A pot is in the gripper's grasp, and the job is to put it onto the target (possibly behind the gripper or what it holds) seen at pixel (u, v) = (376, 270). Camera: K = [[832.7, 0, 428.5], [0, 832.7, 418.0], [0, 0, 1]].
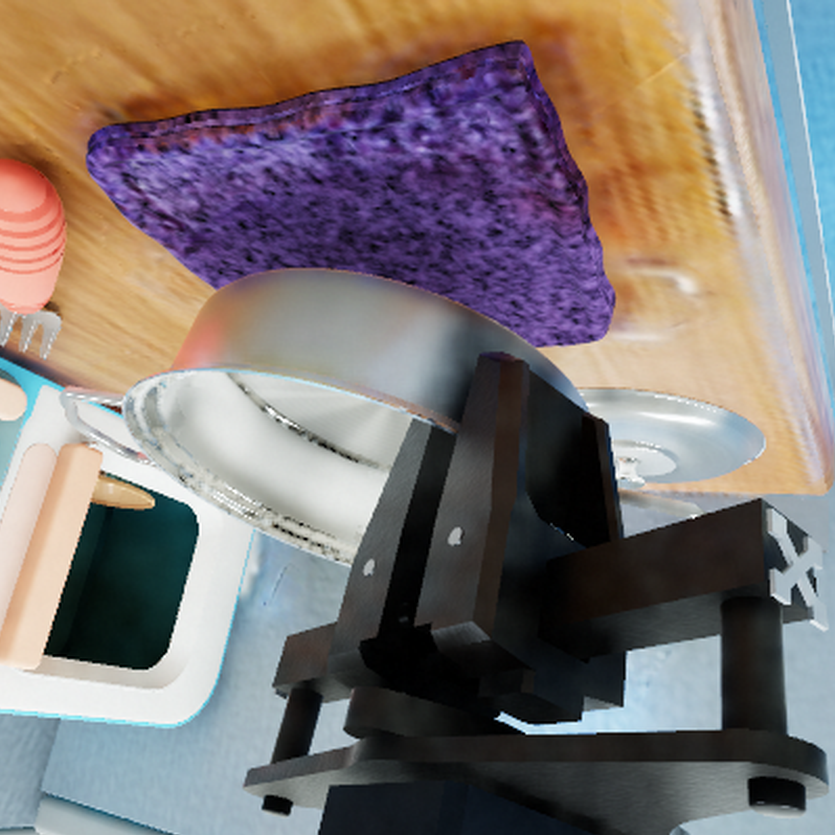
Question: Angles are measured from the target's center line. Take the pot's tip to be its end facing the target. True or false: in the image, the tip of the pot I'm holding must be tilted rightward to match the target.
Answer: False
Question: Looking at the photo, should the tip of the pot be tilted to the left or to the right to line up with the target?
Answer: To the left.
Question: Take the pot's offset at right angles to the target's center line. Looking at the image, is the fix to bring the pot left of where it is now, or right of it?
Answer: The fix is to bring it left.
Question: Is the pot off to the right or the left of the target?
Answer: It's off to the right.
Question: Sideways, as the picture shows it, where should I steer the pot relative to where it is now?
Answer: Further left
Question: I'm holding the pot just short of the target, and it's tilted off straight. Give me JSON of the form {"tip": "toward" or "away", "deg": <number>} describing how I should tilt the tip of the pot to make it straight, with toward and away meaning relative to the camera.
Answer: {"tip": "toward", "deg": 6}
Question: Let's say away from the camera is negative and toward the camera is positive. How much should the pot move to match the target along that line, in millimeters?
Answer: -12.8 mm
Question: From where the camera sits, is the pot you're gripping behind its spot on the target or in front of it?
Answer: In front
